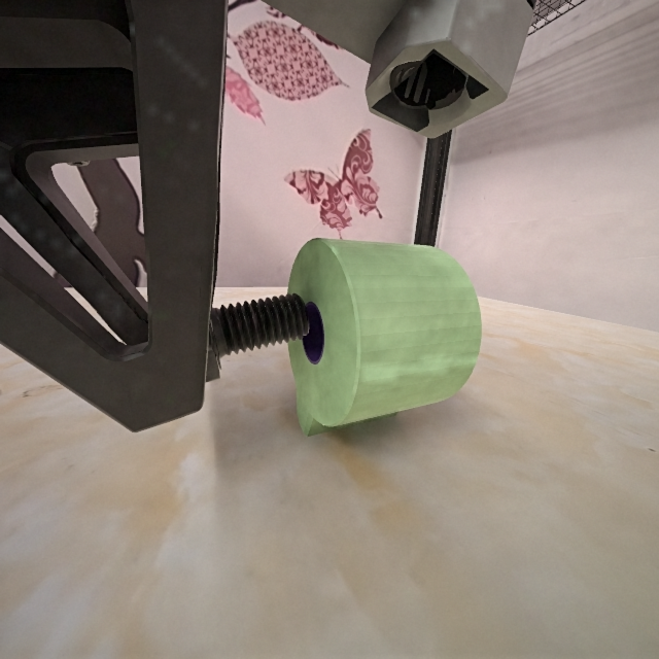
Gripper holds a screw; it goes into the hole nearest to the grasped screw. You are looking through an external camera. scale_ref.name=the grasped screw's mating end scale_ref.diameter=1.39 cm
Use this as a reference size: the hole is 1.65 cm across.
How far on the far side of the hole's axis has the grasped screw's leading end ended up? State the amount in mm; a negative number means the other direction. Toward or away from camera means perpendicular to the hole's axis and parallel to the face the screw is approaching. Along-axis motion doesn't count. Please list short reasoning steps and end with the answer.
Leading end at (302, 314), hole at (311, 333)
Gap along the axis ≈ 1.4 mm
Pushed straight in, it lands at (306, 314)
Its miss has a component of 3.8 px away from the camera
Scale that way ≈ 1.21 px/mm
Offset = 3.8 / 1.21 = 3.1 mm
Answer: 3.1
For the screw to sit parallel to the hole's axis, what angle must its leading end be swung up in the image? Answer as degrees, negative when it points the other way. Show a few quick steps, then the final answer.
Leading end at (302, 314)
20 mm back along its center line: (231, 328)
If it were straight, that would be at (230, 318)
The difference has a component of 10.2 px down in the image
At about 3.74 px/mm, that's 10.2 / 3.74 = 2.7 mm
Its back end leans asin(2.7 / 20) = 8° that way, so its leading end points up in the image
Answer: -8
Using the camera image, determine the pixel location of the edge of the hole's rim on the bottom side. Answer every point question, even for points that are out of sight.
(313, 361)
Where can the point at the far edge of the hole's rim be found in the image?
(302, 332)
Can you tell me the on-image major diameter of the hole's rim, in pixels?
57
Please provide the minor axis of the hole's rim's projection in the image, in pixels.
21
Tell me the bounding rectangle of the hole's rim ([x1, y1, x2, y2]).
[302, 304, 323, 361]
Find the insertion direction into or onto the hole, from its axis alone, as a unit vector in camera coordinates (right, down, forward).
[0.91, -0.07, 0.42]
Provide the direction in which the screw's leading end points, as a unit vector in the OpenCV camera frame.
[0.91, -0.20, 0.36]
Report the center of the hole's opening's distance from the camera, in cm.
8.2 cm
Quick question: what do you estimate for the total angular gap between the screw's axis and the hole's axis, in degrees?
9
